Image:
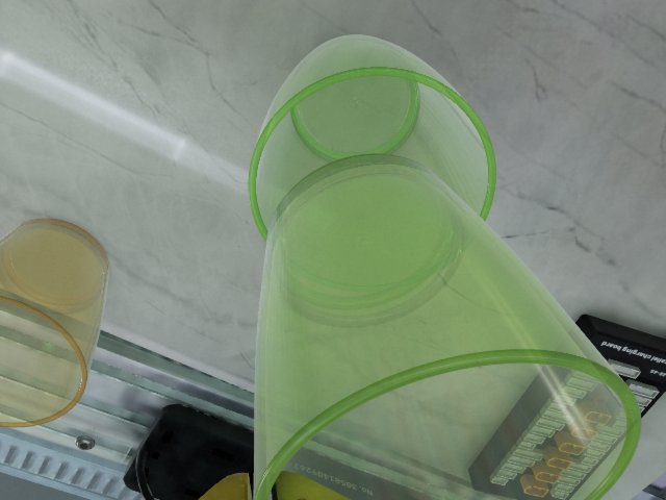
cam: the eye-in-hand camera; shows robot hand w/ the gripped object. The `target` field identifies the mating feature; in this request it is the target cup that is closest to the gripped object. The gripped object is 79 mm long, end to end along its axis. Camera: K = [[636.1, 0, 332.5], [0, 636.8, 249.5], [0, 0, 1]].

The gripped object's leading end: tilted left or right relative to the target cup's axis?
Left
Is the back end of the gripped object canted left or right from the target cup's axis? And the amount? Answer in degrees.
Right, 6.6°
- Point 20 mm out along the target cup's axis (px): (378, 221)
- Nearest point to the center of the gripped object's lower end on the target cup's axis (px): (384, 250)
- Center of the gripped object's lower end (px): (361, 234)
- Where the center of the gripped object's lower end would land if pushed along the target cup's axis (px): (352, 177)
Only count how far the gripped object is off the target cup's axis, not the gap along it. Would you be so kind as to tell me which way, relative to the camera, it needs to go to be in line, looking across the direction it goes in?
Away from the camera
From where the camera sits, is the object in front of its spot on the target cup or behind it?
in front
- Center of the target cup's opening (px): (372, 192)
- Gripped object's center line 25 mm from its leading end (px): (382, 294)
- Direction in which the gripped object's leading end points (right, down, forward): [-0.18, -0.62, 0.76]
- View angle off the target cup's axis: 27.5°
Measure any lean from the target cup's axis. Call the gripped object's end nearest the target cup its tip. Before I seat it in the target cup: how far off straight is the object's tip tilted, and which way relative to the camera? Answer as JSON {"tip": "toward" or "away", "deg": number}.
{"tip": "toward", "deg": 8.2}
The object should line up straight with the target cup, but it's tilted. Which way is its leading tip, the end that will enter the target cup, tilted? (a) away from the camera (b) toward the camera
b
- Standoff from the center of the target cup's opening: 37 mm
